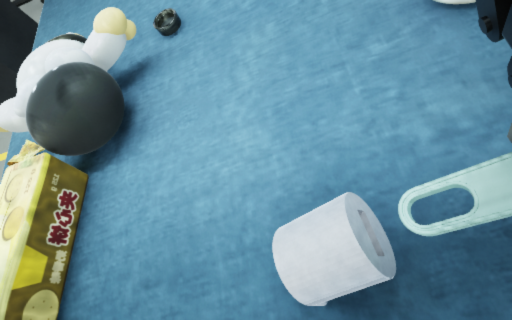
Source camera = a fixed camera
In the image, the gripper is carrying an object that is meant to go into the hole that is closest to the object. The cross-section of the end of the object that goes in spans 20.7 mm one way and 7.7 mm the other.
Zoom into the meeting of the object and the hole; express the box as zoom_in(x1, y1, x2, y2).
zoom_in(242, 50, 512, 320)
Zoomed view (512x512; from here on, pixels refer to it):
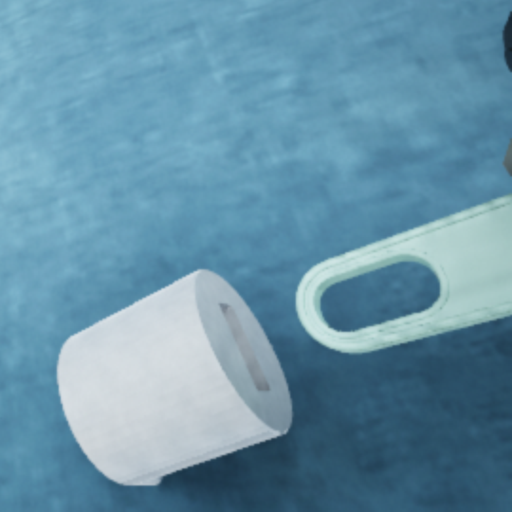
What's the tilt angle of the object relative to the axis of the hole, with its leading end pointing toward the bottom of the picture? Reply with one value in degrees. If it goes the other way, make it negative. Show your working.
Leading end at [301, 319]
30 mm back along its center line: [449, 274]
If it were straight, that would be at [440, 258]
The difference has a component of 18.4 px toward the bottom of the picture
At about 5.3 px/mm, that's 18.4 / 5.3 = 3.5 mm
Its back end leans asin(3.5 / 30) = 7° that way, so its leading end points toward the top of the picture
Final answer: -7
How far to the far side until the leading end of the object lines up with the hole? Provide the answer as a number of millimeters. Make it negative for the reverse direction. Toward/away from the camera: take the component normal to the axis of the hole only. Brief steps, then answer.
Leading end at [301, 319], hole at [244, 345]
Gap along the axis ≈ 14.9 mm
Pushed straight in, it lands at [243, 344]
Its miss has a component of 0.1 px to the near side
Scale that way ≈ 1.33 px/mm
Offset = 0.1 / 1.33 = 0.1 mm
Final answer: 0.1
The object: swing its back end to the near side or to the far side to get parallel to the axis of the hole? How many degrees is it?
3° to the near side
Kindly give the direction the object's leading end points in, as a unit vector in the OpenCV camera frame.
[-0.79, 0.39, 0.47]
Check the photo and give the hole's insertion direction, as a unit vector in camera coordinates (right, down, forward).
[-0.72, 0.50, 0.48]
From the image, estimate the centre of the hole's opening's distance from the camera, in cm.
15.8 cm
